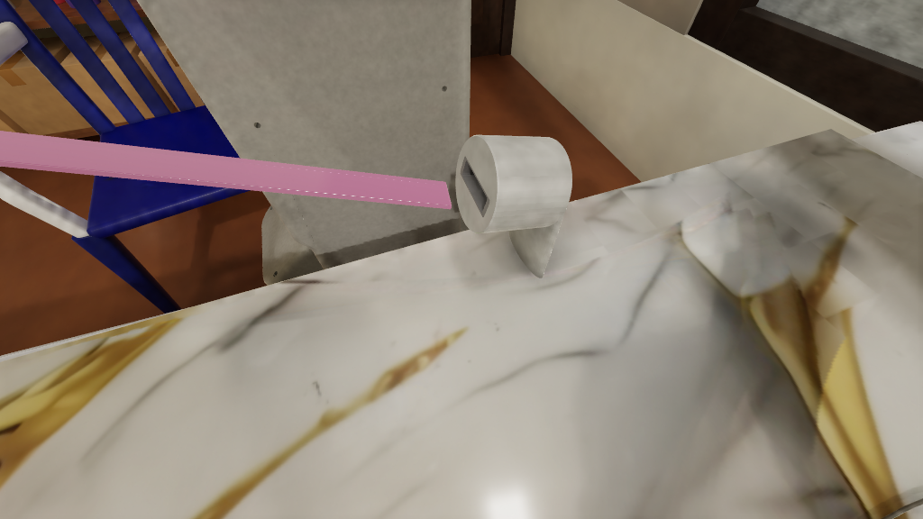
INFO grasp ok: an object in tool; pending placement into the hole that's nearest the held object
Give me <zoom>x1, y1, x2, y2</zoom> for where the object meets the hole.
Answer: <zoom>260, 60, 540, 340</zoom>
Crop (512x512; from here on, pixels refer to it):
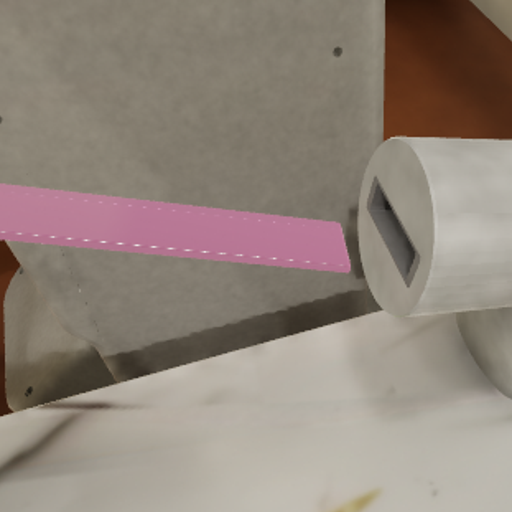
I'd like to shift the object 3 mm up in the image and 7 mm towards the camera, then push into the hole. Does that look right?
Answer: No. Swing the object's tail end 8.3 deg down in the image and 10.5 deg towards the camera, pivoting on its leading end. Roll it 8.3 deg clockwise, as seen from its tail end. Then make that move, and guide it straight in.
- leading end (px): (345, 246)
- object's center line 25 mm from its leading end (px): (239, 235)
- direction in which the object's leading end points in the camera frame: [0.97, 0.06, 0.24]
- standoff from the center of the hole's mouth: 9 mm
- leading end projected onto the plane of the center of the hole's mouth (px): (379, 245)
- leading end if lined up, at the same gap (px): (356, 231)
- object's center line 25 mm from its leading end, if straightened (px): (241, 251)
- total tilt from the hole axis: 13.3 deg
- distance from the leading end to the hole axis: 8 mm
